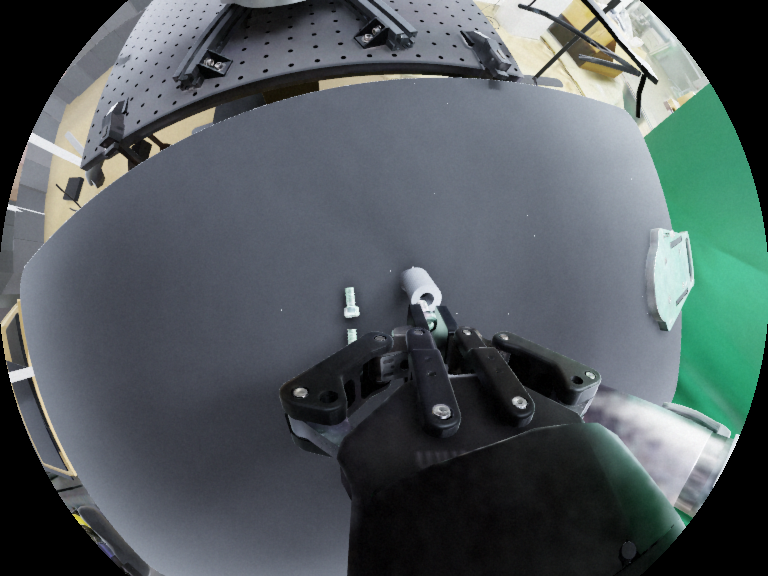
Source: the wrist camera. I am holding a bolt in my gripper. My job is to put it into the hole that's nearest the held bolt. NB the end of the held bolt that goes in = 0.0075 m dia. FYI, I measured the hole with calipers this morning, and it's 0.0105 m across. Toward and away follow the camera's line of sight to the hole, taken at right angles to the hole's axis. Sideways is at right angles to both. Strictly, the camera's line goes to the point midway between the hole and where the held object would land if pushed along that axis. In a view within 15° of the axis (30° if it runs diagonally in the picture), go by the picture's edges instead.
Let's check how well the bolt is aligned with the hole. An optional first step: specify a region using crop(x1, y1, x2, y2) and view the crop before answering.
crop(380, 270, 480, 370)
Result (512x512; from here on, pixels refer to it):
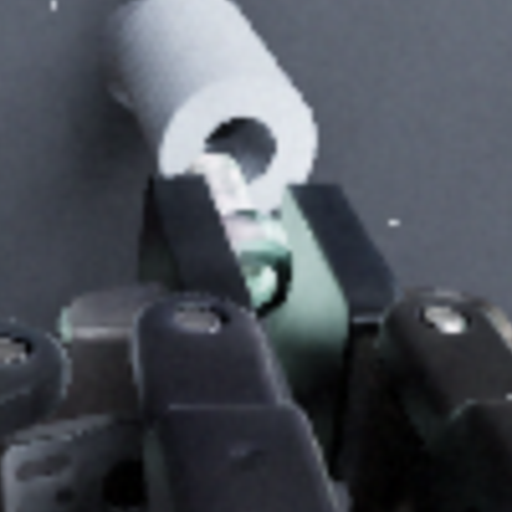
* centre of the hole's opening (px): x=239, y=151
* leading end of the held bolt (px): x=211, y=176
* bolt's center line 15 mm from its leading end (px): x=235, y=242
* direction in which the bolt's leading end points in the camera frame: [-0.08, -0.49, 0.87]
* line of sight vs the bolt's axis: 35°
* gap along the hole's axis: 3 mm
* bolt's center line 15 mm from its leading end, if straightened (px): x=238, y=231
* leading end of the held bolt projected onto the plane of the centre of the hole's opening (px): x=206, y=166
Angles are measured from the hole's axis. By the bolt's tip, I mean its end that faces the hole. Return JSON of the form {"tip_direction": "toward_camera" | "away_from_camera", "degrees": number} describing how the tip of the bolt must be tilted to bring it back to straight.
{"tip_direction": "away_from_camera", "degrees": 4}
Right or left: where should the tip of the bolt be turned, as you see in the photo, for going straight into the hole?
left
